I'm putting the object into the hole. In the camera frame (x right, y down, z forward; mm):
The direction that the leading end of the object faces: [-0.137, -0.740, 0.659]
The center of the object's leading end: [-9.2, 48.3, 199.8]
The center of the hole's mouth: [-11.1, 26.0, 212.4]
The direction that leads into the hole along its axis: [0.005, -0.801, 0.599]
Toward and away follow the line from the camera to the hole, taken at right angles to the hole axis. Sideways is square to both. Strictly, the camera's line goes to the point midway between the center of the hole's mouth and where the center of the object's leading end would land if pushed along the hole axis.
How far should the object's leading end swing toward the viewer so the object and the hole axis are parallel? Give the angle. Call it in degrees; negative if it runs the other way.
+5.4
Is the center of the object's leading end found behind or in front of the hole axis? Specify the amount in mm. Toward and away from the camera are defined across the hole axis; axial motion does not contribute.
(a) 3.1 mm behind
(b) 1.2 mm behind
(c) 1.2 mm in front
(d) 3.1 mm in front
a
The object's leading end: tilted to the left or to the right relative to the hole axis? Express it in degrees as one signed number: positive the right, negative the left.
-7.9
